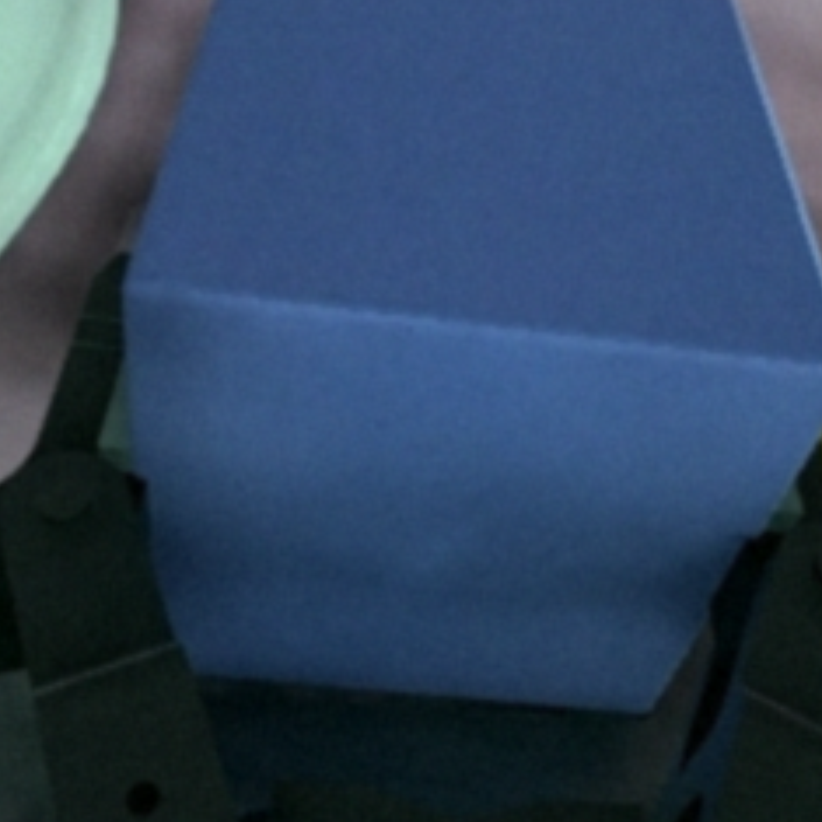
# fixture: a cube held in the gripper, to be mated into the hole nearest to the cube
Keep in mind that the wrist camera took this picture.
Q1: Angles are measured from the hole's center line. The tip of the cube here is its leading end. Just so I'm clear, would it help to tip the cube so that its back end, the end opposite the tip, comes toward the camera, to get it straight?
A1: No
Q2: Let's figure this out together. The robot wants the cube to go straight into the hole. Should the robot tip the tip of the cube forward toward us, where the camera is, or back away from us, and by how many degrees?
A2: Forward toward us, 5 degrees.
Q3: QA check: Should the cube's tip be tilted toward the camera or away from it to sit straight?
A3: The tip should be tilted 5° toward the camera.
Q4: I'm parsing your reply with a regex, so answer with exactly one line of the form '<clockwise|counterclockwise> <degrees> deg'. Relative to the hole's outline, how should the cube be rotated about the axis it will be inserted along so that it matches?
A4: counterclockwise 2 deg
